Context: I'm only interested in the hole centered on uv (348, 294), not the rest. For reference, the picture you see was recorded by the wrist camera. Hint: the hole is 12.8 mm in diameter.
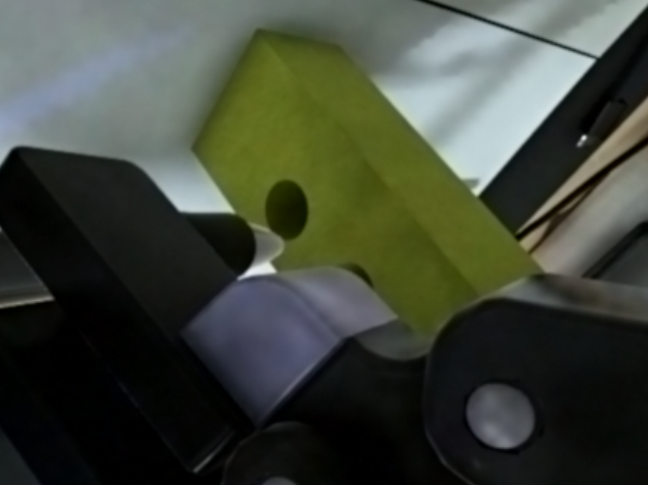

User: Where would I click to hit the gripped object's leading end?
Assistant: (275, 245)
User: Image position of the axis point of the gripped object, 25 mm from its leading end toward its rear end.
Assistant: (203, 249)
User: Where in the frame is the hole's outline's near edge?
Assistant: (374, 292)
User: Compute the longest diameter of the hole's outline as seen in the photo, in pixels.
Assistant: 66
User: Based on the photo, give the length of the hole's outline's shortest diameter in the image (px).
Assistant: 50
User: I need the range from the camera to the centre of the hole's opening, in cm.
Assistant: 14.4 cm
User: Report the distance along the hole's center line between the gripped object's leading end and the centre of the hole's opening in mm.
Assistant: 14.2 mm
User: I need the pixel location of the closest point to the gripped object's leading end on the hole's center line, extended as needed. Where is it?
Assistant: (298, 302)
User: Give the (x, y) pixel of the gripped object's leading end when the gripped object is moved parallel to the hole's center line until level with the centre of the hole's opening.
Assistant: (326, 241)
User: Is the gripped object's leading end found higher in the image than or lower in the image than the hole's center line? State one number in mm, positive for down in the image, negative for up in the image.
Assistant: -11.0
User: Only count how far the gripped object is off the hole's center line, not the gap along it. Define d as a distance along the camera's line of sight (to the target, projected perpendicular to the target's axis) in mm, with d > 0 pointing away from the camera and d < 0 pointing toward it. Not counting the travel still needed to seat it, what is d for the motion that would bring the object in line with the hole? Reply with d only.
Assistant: -4.1
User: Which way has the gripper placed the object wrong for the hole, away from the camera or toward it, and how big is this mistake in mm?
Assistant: Away from the camera, 4.1 mm.
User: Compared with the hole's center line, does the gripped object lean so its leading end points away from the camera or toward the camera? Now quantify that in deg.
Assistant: 19° away
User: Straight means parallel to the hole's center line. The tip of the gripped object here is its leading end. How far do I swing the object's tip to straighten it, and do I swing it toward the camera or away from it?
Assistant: 19°, toward the camera
